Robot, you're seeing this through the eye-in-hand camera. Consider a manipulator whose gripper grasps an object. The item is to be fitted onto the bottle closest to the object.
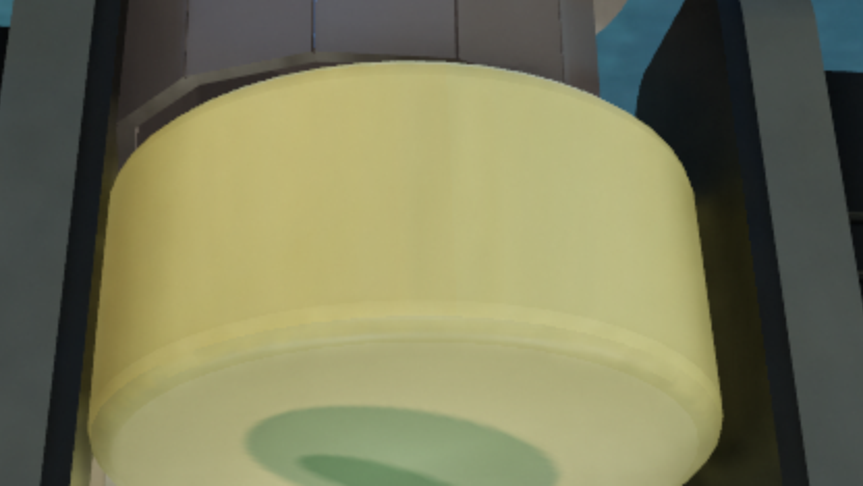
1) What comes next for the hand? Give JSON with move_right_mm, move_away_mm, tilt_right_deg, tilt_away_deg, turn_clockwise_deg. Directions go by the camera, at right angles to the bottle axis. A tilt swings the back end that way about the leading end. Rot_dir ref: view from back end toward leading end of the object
{"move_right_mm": -3.1, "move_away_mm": -0.2, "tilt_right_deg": -1, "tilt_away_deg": 6, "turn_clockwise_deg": 0}
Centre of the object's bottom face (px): (399, 211)
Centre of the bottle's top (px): (354, 163)
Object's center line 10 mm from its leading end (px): (403, 345)
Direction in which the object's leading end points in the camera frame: [-0.02, -0.83, 0.56]
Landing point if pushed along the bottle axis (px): (399, 164)
